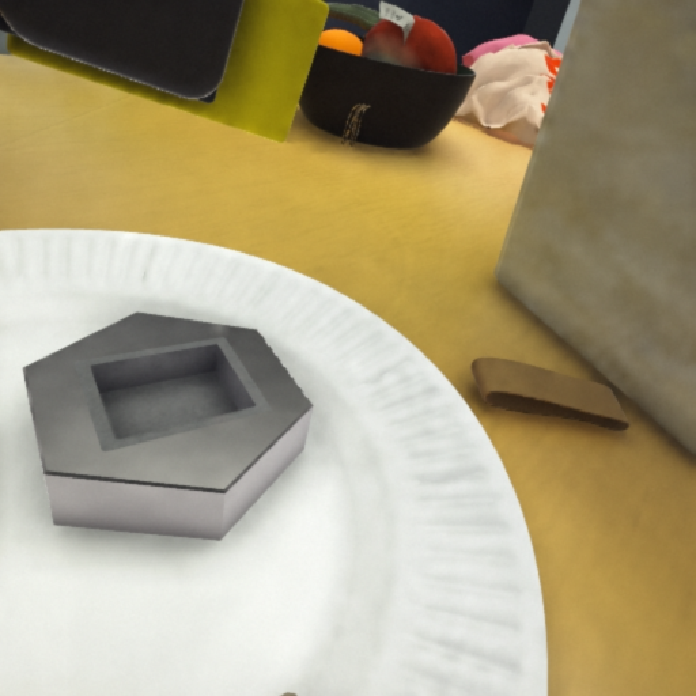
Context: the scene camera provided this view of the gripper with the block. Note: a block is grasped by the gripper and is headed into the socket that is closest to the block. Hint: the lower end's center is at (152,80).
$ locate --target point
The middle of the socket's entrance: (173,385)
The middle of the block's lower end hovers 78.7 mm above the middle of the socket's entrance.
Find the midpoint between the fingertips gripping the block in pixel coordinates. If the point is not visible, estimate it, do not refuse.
(99,24)
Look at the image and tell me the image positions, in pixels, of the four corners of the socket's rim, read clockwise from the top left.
(89,365), (217,343), (256,406), (115,440)
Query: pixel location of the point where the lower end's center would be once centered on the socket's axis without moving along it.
(176,50)
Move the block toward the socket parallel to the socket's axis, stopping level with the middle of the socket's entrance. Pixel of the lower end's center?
(157,467)
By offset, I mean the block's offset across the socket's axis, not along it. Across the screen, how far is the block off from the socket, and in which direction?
3.6 mm to the left
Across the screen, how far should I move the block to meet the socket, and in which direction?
3.6 mm to the right
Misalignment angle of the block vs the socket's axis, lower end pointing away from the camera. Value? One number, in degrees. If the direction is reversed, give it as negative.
-1.1
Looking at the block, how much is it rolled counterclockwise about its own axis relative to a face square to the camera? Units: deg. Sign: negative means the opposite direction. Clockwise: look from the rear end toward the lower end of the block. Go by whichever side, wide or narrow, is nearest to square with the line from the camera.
8.0
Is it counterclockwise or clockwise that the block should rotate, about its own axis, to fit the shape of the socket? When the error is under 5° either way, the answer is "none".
counterclockwise
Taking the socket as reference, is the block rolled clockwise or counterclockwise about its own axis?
clockwise
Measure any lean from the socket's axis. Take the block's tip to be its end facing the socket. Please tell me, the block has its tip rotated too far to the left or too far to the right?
Too far to the left.
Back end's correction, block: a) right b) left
b
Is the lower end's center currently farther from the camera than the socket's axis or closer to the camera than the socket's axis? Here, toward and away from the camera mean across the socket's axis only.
closer
